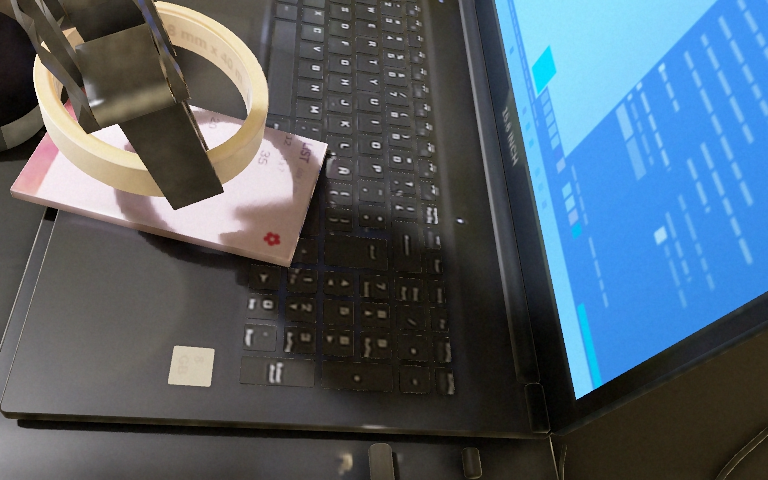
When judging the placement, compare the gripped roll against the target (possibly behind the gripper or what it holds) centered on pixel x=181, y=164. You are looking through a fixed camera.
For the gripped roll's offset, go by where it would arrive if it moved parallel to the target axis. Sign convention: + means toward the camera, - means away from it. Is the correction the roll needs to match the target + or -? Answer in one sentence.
The correction is -.
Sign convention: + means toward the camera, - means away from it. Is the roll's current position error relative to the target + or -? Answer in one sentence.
The error is +.
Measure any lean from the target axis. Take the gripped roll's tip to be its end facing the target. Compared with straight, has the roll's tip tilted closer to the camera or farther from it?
Farther from the camera.
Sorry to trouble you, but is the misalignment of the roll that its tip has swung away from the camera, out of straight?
Yes
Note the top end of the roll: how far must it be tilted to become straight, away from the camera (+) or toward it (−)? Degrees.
5°
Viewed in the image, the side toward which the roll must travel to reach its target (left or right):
Right
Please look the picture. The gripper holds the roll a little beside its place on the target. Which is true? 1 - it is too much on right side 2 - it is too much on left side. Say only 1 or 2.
2
